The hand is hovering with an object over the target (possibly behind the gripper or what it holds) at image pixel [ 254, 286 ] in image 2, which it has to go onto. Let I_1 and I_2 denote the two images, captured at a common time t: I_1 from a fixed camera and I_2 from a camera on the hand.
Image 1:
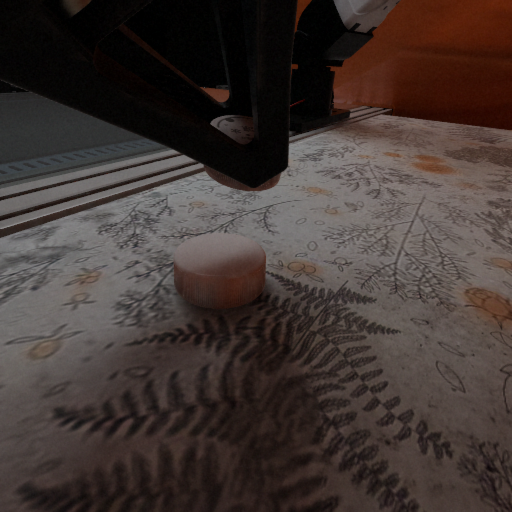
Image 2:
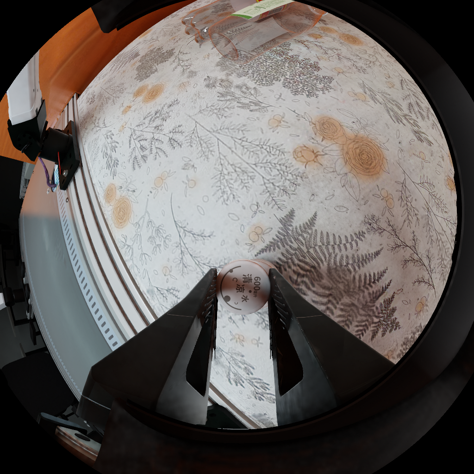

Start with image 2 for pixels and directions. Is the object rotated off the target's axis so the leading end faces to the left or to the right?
Left
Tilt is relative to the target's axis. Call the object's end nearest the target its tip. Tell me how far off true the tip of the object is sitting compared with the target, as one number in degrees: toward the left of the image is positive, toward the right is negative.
14°
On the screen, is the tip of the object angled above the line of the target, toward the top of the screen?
No
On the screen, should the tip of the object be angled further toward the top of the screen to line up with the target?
Yes
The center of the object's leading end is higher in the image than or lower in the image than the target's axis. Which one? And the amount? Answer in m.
Higher, 0.0088 m
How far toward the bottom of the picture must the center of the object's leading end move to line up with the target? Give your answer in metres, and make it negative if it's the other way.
0.0088
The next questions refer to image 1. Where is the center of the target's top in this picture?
x=220, y=252
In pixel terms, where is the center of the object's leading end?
x=242, y=169
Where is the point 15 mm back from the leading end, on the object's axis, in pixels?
x=249, y=131
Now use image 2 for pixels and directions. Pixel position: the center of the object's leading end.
x=242, y=284
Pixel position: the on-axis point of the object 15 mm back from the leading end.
x=243, y=288
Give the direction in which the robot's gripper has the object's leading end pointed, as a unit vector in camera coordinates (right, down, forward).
[0.01, 0.11, 0.99]
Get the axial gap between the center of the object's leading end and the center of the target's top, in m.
0.0339 m
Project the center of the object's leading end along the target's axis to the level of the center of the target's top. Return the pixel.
x=253, y=274
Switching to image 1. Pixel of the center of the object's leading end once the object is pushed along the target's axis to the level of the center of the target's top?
x=239, y=248
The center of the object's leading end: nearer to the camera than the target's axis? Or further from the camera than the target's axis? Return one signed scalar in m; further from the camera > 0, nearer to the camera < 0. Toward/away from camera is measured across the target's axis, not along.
0.0032
